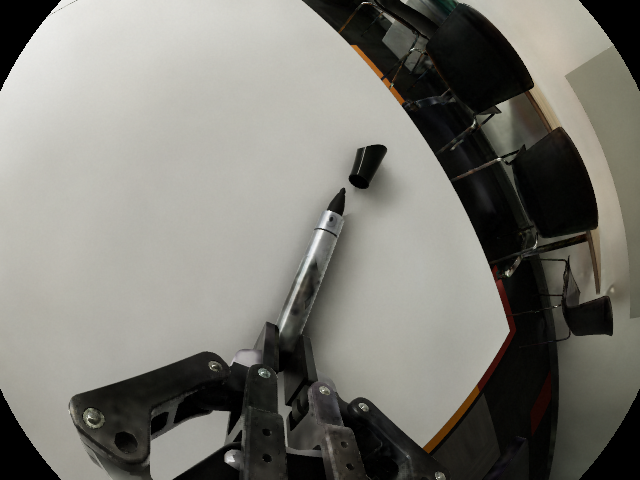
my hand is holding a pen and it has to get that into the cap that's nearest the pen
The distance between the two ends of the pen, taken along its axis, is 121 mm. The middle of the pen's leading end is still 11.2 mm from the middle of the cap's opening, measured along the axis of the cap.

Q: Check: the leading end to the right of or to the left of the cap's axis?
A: left
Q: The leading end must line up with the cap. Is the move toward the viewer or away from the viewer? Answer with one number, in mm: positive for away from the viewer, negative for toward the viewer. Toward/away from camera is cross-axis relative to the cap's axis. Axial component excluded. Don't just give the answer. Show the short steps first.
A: Leading end at [344, 187], cap at [358, 181]
Gap along the axis ≈ 11.2 mm
Pushed straight in, it lands at [350, 175]
Its miss has a component of 1.4 px toward the viewer
Scale that way ≈ 0.83 px/mm
Offset = 1.4 / 0.83 = 1.7 mm
Answer: 1.7
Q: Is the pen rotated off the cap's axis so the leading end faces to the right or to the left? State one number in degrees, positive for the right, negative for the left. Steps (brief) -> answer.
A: Leading end at [344, 187]
50 mm back along its center line: [317, 254]
If it were straight, that would be at [311, 251]
The difference has a component of 7.5 px to the right
At about 1.69 px/mm, that's 7.5 / 1.69 = 4.4 mm
Its tail end leans asin(4.4 / 50) = 5° that way, so its leading end points to the left
Answer: -5
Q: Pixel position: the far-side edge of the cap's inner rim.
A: [356, 186]
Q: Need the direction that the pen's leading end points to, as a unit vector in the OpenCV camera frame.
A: [0.35, -0.88, 0.33]
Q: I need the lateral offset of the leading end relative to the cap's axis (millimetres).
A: 7.2 mm
